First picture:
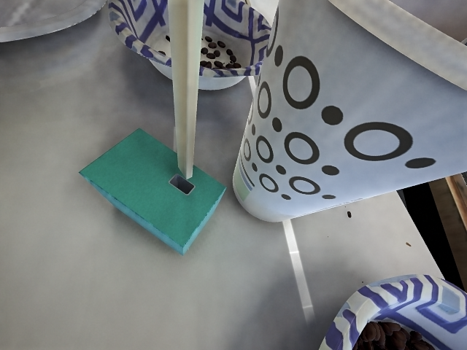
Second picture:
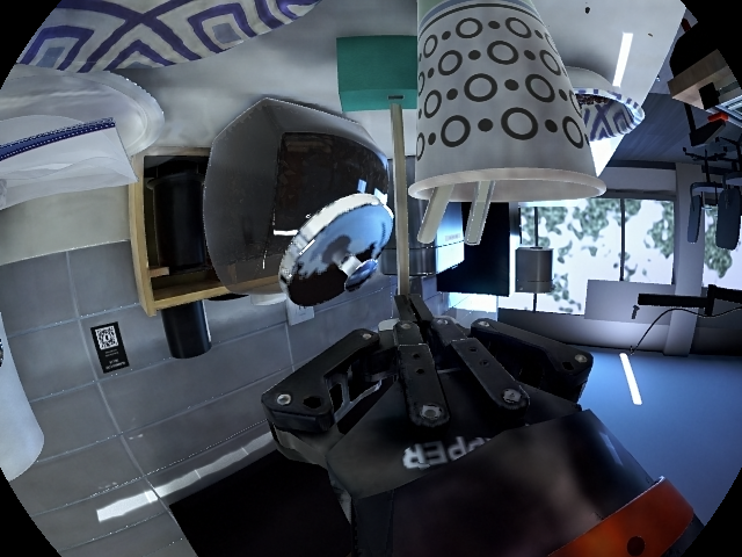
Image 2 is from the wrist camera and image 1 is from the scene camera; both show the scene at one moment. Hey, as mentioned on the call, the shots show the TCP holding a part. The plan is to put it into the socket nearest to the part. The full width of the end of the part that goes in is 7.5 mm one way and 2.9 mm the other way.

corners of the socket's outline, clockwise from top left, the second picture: x=388, y=95, x=403, y=95, x=402, y=99, x=387, y=99
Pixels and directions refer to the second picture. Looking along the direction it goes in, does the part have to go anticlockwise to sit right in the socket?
Yes
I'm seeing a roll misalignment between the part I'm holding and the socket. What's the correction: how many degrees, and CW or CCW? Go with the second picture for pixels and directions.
22° CCW
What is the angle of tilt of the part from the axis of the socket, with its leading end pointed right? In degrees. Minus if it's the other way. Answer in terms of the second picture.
1
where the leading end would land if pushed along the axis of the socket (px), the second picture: x=394, y=95
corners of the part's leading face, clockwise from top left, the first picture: x=177, y=166, x=183, y=163, x=192, y=176, x=186, y=179
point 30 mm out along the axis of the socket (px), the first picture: x=181, y=143
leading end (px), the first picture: x=185, y=171
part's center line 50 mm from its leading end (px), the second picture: x=400, y=180
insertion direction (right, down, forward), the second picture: [-0.06, -0.98, -0.17]
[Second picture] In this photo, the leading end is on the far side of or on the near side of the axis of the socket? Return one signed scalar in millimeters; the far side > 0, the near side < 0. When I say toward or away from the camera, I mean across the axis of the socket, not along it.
-3.1
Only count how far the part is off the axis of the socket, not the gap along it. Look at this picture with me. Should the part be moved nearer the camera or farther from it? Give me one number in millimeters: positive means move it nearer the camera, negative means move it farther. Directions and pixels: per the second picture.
-3.1 mm
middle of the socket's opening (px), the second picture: x=395, y=97
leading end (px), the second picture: x=395, y=104
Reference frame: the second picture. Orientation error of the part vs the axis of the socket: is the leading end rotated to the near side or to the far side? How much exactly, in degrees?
far side, 1°
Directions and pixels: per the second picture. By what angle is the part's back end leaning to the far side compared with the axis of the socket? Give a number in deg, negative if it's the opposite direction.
-1
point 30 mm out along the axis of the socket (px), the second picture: x=399, y=139
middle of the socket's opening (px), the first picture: x=182, y=184
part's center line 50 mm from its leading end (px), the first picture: x=186, y=40
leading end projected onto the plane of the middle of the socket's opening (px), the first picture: x=184, y=178
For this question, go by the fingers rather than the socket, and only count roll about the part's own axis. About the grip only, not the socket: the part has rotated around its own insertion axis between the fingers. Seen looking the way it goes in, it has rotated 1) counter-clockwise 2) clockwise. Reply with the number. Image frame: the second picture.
2
